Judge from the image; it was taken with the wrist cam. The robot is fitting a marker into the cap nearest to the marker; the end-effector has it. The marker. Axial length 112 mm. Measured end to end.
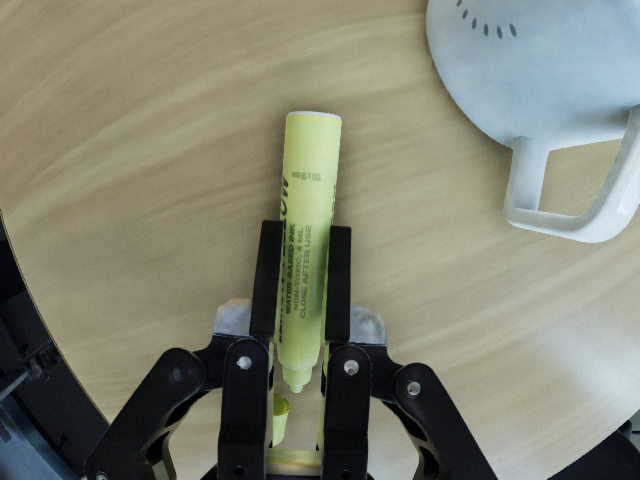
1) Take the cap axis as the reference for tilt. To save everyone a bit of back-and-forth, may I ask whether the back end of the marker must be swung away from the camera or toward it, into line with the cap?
Away
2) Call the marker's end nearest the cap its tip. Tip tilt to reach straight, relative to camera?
3° toward the camera.
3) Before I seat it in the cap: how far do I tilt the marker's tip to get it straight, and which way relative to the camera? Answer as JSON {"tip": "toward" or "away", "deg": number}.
{"tip": "toward", "deg": 3}
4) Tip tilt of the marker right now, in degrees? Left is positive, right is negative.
-11°
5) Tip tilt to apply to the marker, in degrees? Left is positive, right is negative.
+11°
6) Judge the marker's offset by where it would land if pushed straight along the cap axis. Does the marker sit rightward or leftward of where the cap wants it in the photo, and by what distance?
Rightward, 8.4 mm
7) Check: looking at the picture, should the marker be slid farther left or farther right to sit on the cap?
Farther left
